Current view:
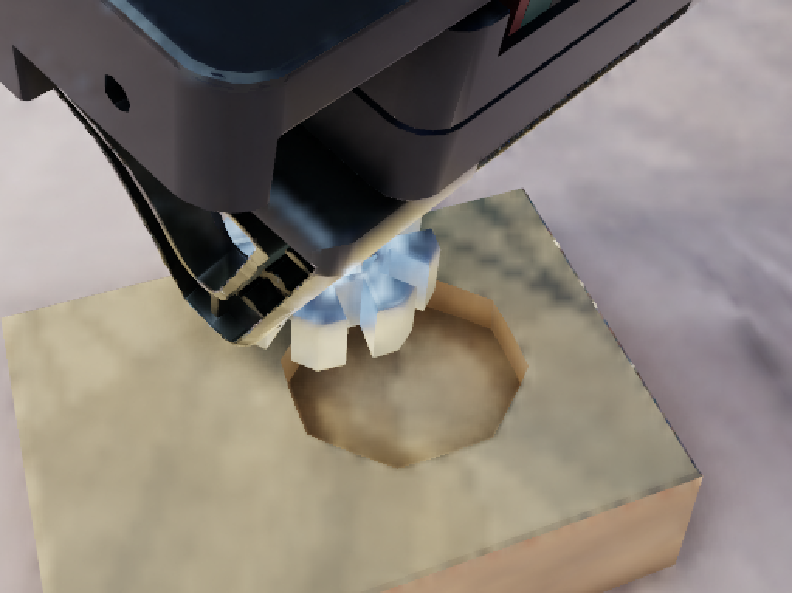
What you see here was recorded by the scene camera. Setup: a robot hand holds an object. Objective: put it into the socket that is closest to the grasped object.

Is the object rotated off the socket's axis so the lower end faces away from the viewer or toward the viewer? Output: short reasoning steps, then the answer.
If it were straight, the object would be seen about 43° from end-on
It's seen about 38° from end-on
Its top leans 43 - 38 = 5° toward the viewer, so its lower end points away from the viewer
Final answer: Away
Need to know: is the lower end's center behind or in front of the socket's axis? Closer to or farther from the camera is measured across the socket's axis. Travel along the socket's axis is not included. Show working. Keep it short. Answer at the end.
Lower end at [328, 285], socket at [405, 363]
Gap along the axis ≈ 4.1 mm
Pushed straight in, it lands at [330, 303]
Its miss has a component of 64.8 px away from the viewer
Scale that way ≈ 4.91 px/mm
Offset = 64.8 / 4.91 = 13.2 mm
Final answer: Behind
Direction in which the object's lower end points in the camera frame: [-0.15, 0.65, 0.75]
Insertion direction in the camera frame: [-0.07, 0.70, 0.71]
